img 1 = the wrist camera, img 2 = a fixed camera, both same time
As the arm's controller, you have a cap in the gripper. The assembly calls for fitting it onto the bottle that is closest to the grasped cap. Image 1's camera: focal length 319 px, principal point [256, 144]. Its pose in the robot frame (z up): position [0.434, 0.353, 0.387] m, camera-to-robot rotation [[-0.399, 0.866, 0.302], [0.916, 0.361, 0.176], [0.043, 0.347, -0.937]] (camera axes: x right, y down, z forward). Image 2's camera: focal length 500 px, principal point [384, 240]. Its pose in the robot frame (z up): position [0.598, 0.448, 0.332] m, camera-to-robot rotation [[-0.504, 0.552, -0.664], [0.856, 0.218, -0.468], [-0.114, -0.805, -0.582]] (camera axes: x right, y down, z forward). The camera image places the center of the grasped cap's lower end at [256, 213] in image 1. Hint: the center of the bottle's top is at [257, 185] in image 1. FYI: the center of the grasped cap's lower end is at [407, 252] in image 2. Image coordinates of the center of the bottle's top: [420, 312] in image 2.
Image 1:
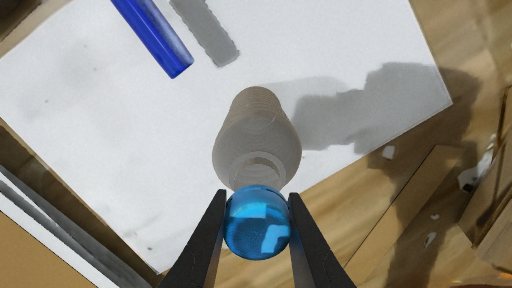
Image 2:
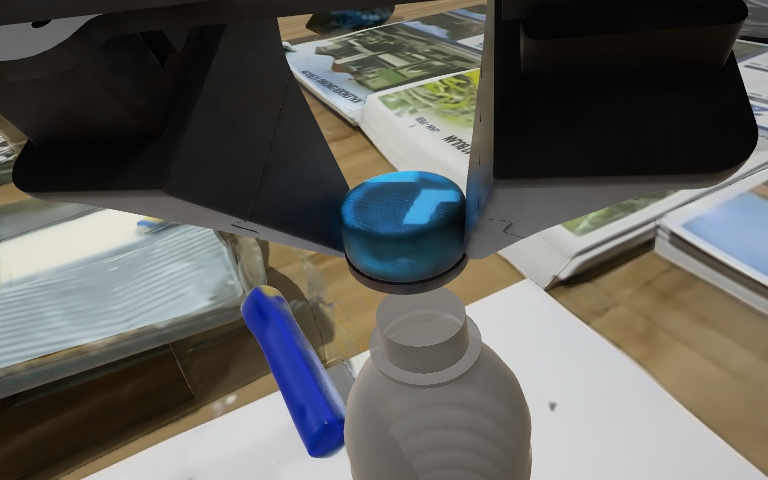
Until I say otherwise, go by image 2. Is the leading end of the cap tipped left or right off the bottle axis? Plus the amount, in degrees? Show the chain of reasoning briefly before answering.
Leading end at [407, 252]
10 mm back along its center line: [403, 221]
If it were straight, that would be at [404, 220]
The difference has a component of 0.1 px left
At about 4.05 px/mm, that's 0.1 / 4.05 = 0.0 mm
Its tail end leans asin(0.0 / 10) = 0° that way
=> 0 degrees

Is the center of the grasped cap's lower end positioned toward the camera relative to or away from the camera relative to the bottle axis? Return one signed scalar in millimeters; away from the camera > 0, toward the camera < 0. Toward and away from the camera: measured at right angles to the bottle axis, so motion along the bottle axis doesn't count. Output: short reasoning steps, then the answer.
Image 2: leading end at [407, 252], bottle at [420, 312]
Image 1: leading end at [256, 213], bottle at [257, 185]
Let g be the gap along the axis, d the offset away from image 2's camera, and s the offset to the right in image 2
s ≈ -1.8 mm
In image 2 it looks 15.6 mm out along the axis: 0.72 g + 0.7 d + 0.01 s = 15.6
In image 1 it looks 13.5 mm out along the axis: 0.47 g - 0.88 d - 0.04 s = 13.5
Solving: g = 24.0 mm, d = -2.4 mm
=> -2.4
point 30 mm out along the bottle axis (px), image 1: [260, 215]
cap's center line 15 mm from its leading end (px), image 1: [258, 232]
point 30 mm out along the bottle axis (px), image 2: [411, 228]
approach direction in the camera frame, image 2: [0.11, 0.80, 0.58]
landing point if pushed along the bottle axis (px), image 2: [414, 319]
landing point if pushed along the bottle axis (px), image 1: [254, 189]
